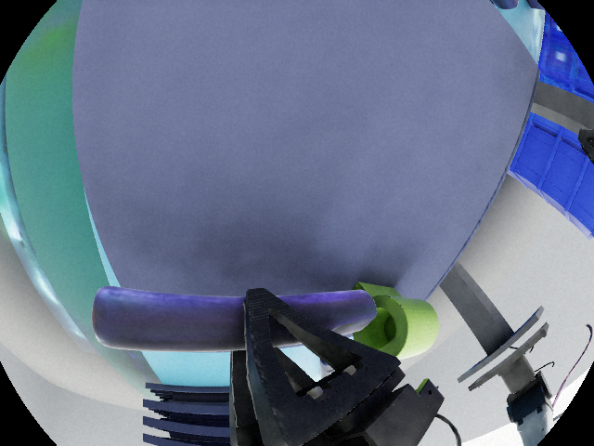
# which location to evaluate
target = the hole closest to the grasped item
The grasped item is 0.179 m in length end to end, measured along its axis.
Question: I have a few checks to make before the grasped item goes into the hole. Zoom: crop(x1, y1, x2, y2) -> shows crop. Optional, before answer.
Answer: crop(220, 196, 470, 446)
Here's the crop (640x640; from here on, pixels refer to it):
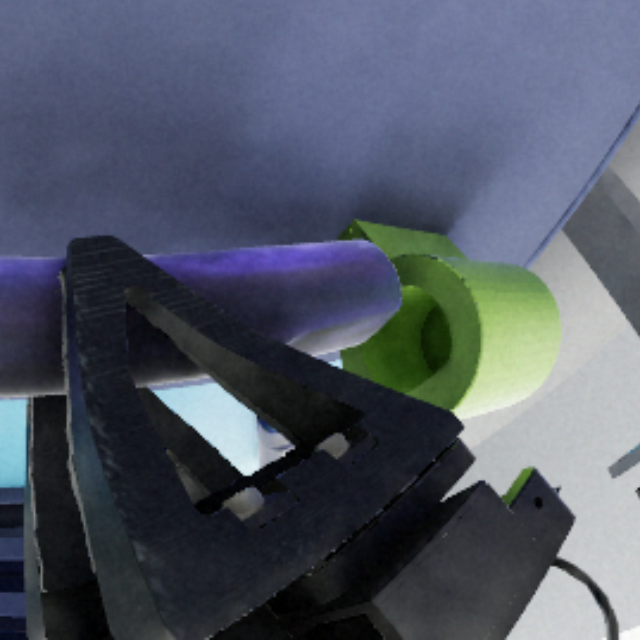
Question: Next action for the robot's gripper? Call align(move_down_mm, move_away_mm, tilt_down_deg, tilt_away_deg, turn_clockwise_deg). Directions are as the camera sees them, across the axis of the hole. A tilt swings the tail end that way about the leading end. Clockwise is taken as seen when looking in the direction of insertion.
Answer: align(15.9, -14.7, -10, 0, 0)
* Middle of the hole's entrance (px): [404, 342]
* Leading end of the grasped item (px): [361, 292]
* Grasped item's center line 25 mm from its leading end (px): [303, 302]
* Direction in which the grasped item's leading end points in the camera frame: [0.85, 0.13, 0.51]
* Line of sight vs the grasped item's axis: 43°
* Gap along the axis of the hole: 4.4 mm
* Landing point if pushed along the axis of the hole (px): [370, 292]
